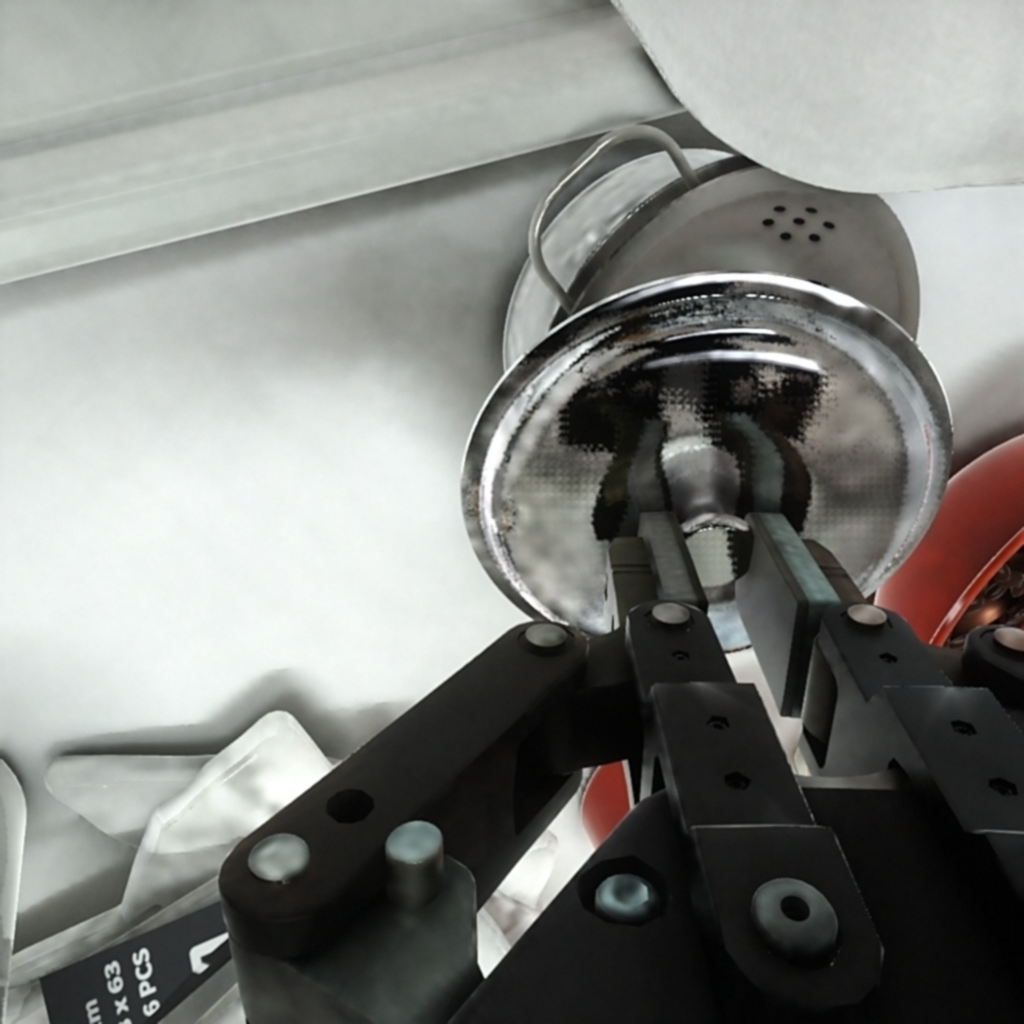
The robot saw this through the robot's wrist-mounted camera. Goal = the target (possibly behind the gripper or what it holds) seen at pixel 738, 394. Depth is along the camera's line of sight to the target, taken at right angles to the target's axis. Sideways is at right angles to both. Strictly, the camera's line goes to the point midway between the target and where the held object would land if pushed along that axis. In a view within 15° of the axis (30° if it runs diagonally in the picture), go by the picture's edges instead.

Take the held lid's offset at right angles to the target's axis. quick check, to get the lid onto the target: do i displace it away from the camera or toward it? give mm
away from the camera, 13 mm
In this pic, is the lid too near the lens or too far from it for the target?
Too near
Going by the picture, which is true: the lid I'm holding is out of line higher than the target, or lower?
lower
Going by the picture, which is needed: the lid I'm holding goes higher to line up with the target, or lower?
higher
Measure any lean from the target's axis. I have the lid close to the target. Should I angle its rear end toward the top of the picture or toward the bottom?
Top
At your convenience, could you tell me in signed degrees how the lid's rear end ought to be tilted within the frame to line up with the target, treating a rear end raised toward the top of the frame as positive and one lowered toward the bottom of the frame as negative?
+18°
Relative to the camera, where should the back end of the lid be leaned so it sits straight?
Away from the camera
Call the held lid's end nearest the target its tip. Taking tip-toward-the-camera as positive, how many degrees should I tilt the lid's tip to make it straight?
13 degrees
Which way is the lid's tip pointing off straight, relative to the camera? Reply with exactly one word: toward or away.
away
